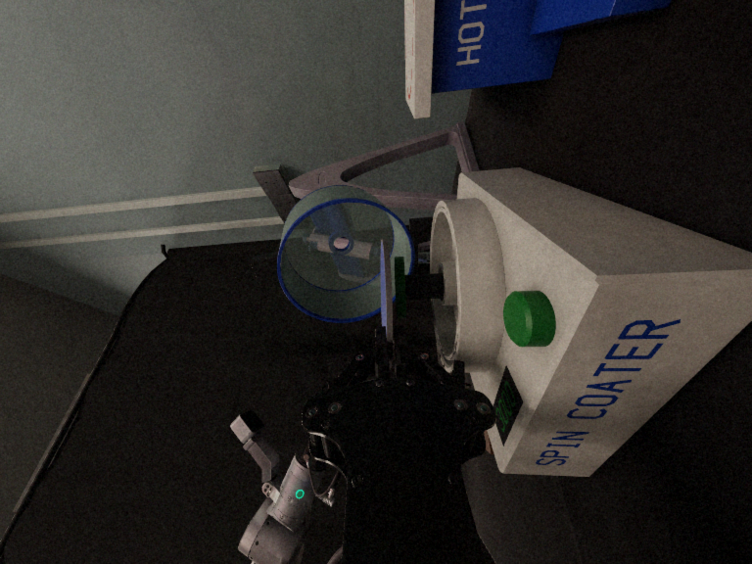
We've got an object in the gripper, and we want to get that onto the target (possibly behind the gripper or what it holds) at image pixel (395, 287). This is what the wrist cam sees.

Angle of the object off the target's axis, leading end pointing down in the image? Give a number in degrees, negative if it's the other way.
1
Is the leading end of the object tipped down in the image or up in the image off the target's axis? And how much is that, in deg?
1° down
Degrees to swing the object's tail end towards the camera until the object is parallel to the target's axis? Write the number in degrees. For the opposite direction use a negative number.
-7
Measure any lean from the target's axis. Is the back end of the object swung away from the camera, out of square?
No
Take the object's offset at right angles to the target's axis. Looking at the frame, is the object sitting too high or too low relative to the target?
Too low
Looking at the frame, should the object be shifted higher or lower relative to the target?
Higher
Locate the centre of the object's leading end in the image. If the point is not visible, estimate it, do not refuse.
(387, 302)
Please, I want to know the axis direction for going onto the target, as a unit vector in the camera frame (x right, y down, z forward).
[0.99, -0.04, -0.11]
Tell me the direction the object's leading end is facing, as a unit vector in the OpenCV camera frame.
[1.00, -0.03, 0.01]
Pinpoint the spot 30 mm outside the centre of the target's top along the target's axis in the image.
(362, 289)
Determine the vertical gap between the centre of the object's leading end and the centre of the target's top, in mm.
7.8
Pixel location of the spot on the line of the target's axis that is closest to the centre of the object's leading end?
(387, 288)
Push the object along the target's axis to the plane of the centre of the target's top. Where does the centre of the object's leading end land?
(396, 302)
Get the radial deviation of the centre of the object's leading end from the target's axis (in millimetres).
12.8
